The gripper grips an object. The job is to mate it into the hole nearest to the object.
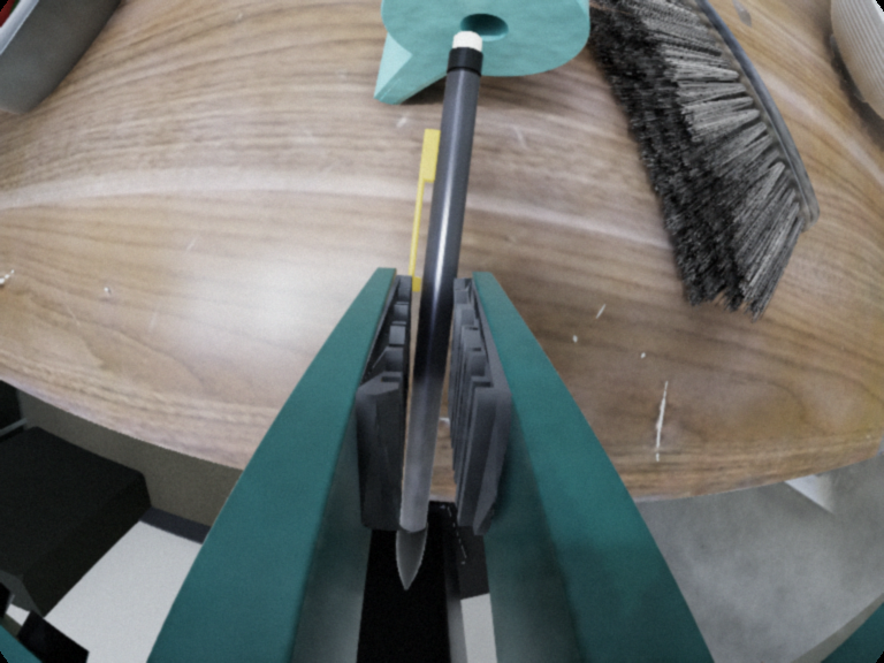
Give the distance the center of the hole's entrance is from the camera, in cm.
9.2 cm
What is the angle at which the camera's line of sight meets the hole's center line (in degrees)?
52 degrees
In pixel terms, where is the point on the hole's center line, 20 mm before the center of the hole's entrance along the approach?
[475, 100]
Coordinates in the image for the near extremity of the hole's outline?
[486, 13]
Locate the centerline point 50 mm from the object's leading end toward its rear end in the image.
[442, 254]
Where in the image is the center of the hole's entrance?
[484, 27]
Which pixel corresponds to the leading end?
[468, 36]
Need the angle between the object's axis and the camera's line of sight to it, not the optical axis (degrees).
59 degrees
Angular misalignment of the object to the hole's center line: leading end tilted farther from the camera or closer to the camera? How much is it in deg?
closer, 6 degrees
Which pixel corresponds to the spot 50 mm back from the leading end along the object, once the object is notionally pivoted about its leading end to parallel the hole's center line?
[440, 254]
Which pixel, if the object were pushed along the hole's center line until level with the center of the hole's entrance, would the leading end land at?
[469, 26]
